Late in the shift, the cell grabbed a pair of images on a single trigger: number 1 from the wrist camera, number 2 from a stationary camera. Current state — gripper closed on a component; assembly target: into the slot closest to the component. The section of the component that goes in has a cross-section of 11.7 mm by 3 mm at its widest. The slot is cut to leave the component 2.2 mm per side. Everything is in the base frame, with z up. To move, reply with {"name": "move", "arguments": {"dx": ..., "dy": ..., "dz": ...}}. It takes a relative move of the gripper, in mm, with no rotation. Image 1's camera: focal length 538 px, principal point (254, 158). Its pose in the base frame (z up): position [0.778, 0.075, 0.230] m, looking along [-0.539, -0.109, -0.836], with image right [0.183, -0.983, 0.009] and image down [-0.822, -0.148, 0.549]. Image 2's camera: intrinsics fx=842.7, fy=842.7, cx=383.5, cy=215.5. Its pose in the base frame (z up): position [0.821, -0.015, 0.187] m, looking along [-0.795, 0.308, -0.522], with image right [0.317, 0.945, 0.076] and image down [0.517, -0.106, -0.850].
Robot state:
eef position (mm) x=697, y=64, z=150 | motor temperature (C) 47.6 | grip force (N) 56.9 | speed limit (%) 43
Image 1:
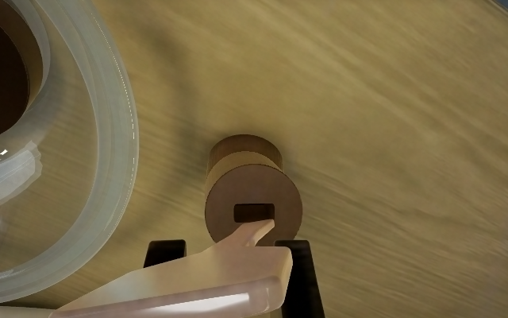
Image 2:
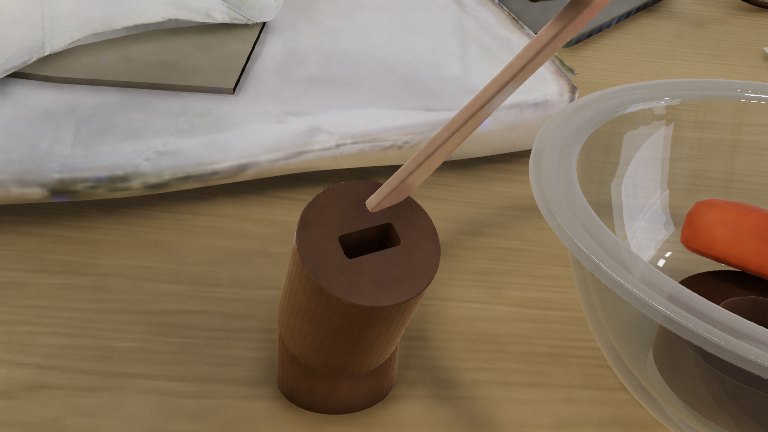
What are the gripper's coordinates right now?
x=697, y=64, z=150

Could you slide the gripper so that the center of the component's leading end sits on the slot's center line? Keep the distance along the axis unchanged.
{"name": "move", "arguments": {"dx": 1, "dy": 0, "dz": 0}}

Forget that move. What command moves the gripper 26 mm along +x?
{"name": "move", "arguments": {"dx": 26, "dy": 0, "dz": 0}}
